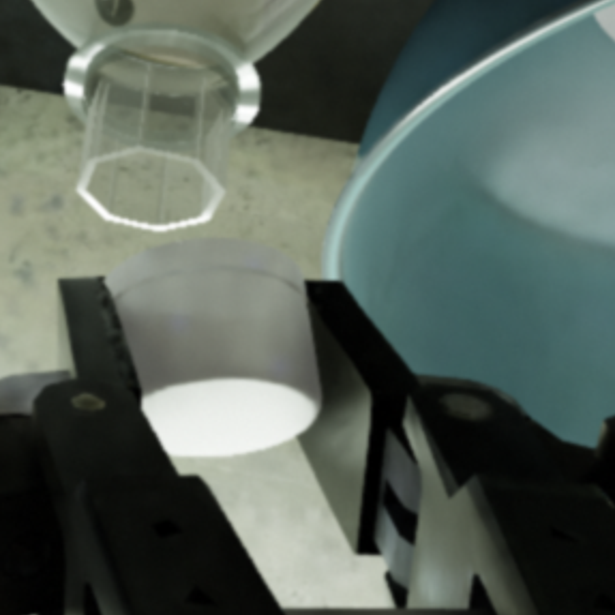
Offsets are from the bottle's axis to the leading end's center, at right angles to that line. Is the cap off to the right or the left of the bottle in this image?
The right
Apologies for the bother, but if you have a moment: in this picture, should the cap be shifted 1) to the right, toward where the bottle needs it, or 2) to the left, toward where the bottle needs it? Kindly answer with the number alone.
2
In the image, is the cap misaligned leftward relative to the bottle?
No
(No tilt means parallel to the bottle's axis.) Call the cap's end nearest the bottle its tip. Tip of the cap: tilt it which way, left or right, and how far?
10° to the right
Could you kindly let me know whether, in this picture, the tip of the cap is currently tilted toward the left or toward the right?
The tip is tilted toward the left.
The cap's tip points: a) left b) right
a
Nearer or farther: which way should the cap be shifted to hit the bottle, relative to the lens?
Farther
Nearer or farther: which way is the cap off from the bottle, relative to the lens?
Nearer
